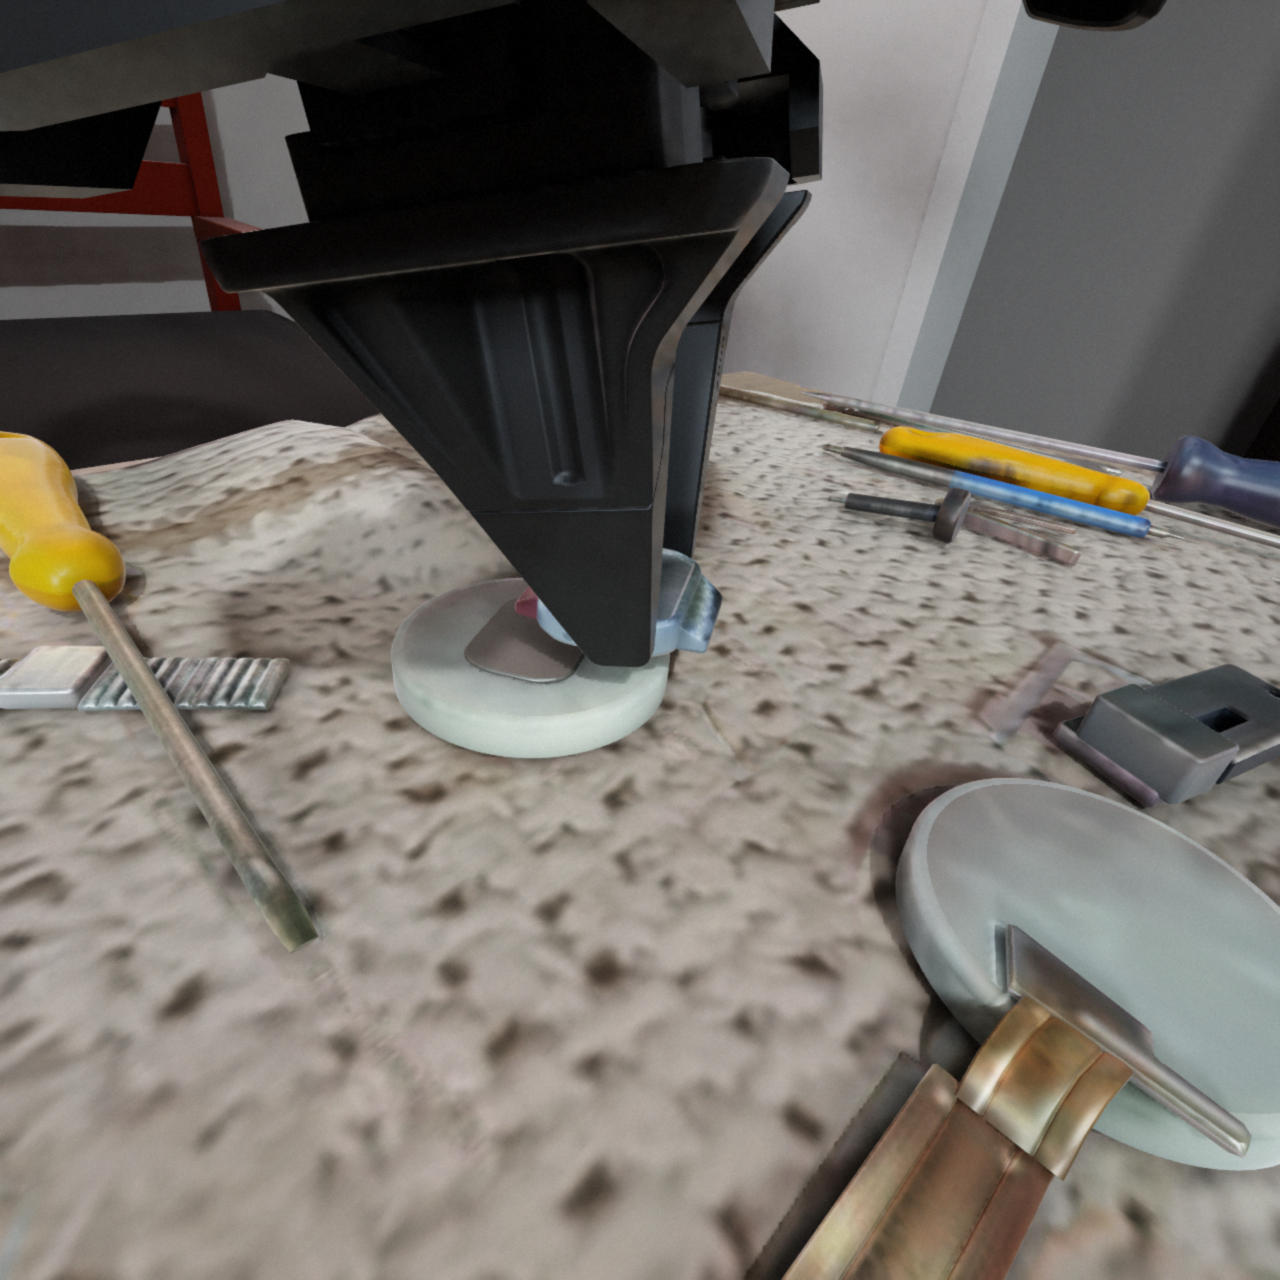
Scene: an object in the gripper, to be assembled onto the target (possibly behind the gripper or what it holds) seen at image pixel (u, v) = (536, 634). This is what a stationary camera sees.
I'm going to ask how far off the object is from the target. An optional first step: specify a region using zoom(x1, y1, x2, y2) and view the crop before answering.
zoom(380, 480, 920, 1020)
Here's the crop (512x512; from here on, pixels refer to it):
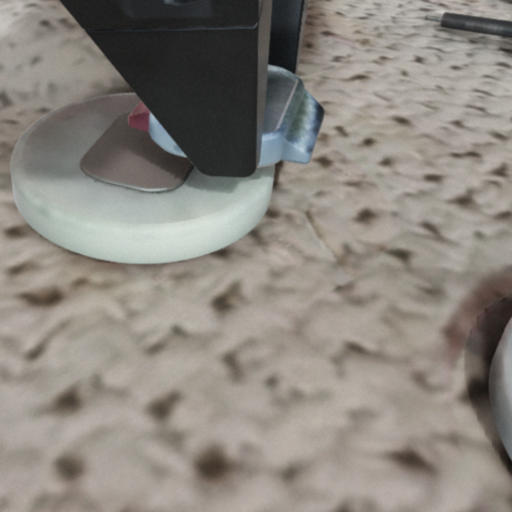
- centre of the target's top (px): (148, 146)
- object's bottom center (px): (229, 123)
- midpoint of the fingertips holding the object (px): (251, 122)
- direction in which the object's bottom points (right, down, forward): [-0.09, 0.84, 0.53]
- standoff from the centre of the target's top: 7.0 mm
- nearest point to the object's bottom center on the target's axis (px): (149, 118)
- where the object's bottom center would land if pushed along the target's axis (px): (226, 150)

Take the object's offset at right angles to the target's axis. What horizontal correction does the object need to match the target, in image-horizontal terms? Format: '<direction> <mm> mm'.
left 16.9 mm

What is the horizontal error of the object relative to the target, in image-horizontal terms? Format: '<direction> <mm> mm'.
right 16.9 mm

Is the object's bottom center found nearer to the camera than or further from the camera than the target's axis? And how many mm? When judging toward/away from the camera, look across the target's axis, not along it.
0.2 mm further
